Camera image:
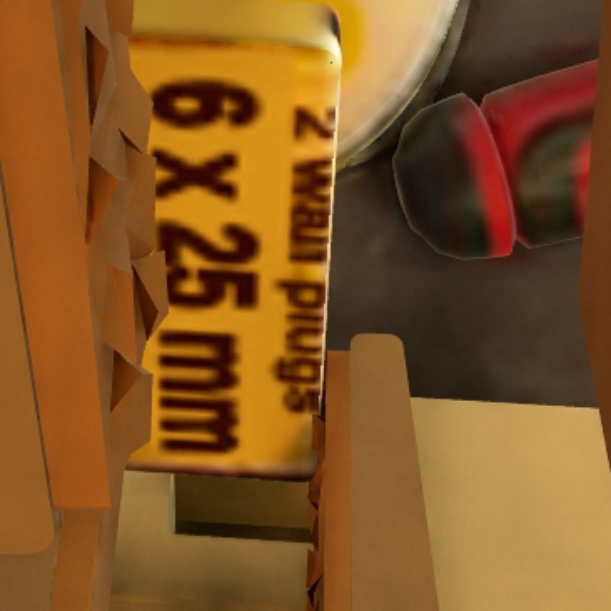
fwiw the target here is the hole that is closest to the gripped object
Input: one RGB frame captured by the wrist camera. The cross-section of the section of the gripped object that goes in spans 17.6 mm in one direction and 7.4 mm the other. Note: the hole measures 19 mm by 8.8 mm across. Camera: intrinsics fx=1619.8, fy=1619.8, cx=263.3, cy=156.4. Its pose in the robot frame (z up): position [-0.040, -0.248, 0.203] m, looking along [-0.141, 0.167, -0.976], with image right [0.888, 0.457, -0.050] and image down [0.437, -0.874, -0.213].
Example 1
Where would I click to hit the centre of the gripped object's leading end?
(215, 452)

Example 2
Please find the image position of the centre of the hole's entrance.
(272, 499)

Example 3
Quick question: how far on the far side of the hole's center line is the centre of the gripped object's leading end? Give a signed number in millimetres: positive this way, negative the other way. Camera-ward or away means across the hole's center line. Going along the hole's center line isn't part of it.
-1.8

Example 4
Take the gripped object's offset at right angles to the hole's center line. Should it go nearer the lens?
No

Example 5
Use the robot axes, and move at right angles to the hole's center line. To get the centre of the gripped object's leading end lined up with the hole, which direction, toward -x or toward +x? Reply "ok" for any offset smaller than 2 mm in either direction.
+x

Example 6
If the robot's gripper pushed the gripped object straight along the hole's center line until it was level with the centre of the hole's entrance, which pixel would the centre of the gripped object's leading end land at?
(216, 515)

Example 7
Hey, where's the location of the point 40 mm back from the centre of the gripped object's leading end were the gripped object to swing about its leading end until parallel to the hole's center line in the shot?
(214, 108)

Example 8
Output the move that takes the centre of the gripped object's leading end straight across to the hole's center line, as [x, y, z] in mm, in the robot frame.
[3.8, 3.6, -1.3]

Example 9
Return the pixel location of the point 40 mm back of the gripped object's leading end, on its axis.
(228, 37)

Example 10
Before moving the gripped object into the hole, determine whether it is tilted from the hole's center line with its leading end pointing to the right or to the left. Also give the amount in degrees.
Left, 1°

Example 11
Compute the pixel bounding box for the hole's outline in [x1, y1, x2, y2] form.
[163, 452, 377, 547]

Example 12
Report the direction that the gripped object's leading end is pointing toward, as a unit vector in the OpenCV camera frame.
[-0.04, 0.85, 0.52]

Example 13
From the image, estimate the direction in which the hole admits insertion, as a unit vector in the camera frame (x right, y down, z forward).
[-0.02, 0.72, 0.69]

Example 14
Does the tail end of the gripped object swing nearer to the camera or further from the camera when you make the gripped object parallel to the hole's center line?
Nearer

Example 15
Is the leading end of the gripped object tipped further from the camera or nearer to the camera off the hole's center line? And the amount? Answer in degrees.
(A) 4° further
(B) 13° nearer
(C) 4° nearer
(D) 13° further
B

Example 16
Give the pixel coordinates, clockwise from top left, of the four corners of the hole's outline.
(173, 452), (377, 465), (376, 547), (163, 534)

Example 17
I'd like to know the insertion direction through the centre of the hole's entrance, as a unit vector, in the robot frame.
[0.20, -0.52, -0.83]

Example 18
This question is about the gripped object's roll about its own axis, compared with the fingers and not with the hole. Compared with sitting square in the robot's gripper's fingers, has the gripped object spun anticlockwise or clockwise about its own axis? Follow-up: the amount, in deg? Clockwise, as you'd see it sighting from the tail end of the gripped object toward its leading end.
Clockwise, 1°
